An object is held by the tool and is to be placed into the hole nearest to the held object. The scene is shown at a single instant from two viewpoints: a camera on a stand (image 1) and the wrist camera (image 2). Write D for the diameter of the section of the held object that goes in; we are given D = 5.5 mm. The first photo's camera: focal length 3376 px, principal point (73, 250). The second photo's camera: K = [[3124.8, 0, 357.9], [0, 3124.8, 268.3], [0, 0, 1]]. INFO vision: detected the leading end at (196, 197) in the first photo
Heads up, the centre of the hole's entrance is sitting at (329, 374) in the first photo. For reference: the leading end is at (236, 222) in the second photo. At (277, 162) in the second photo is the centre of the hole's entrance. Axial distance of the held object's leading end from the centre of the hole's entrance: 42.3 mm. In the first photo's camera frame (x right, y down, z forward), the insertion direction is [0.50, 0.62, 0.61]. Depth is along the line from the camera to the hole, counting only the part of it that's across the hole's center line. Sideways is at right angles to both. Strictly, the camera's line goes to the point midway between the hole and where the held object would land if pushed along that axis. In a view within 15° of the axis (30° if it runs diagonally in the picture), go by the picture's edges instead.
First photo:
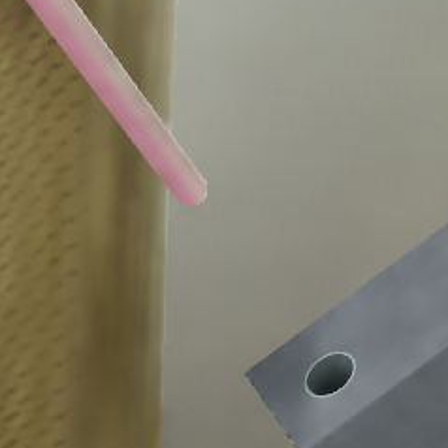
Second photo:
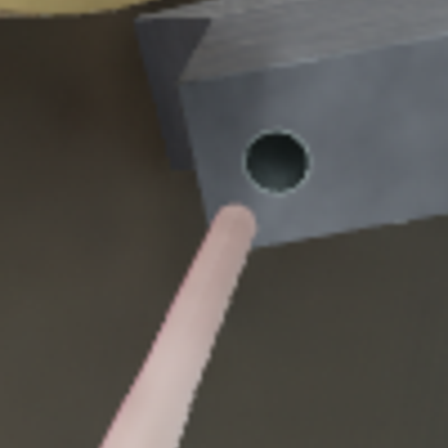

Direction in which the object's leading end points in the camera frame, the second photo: [0.07, -0.27, 0.96]
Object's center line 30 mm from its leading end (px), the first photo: (99, 67)
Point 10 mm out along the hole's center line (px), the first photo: (301, 336)
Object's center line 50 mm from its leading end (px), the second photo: (185, 341)
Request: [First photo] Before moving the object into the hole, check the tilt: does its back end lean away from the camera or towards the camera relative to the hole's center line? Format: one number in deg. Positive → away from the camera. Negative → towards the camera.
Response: 0.9
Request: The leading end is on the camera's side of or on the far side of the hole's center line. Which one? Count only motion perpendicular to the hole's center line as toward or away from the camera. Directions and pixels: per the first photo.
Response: Far side
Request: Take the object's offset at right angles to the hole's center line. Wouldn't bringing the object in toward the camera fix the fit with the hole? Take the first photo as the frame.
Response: Yes
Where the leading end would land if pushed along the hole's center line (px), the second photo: (270, 138)
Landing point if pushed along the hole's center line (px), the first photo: (321, 363)
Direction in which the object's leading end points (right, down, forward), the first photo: [0.50, 0.63, 0.59]
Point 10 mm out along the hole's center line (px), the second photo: (269, 180)
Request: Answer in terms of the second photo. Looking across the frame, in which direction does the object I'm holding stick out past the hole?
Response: To the left.
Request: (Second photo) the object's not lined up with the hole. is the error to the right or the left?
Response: to the left
